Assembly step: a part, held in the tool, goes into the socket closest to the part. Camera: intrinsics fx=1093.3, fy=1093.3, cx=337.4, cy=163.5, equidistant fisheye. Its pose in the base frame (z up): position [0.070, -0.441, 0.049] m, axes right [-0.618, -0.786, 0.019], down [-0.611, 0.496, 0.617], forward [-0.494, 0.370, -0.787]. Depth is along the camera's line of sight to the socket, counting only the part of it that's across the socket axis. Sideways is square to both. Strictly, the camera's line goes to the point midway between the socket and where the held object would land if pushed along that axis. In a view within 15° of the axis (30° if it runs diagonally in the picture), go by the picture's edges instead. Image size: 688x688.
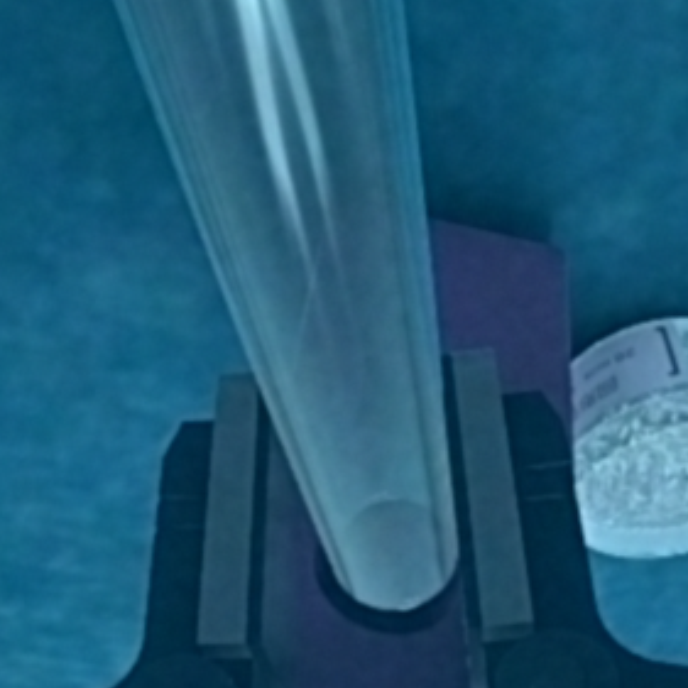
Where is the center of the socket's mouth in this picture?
(388, 567)
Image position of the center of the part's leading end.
(394, 551)
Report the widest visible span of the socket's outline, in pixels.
153 px
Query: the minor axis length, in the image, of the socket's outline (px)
125 px
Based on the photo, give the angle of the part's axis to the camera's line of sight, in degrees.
20°
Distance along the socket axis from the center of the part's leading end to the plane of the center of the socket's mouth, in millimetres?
5.6 mm
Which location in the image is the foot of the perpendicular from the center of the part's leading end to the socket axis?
(396, 549)
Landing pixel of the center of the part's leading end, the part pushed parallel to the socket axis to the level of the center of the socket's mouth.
(386, 568)
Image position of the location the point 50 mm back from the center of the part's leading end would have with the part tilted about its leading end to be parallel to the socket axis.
(484, 343)
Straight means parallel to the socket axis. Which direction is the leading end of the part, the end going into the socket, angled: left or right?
right
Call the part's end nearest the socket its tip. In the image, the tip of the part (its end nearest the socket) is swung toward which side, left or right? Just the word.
right
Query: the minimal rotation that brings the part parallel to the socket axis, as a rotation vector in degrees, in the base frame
[9, 8, -18]
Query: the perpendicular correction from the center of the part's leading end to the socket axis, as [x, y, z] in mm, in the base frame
[-0.3, -0.3, -0.4]
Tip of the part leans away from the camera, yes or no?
Yes
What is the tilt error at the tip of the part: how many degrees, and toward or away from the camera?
19° away from the camera
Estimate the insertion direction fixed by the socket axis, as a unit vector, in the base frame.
[-0.65, 0.76, 0.00]
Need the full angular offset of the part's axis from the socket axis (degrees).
22°
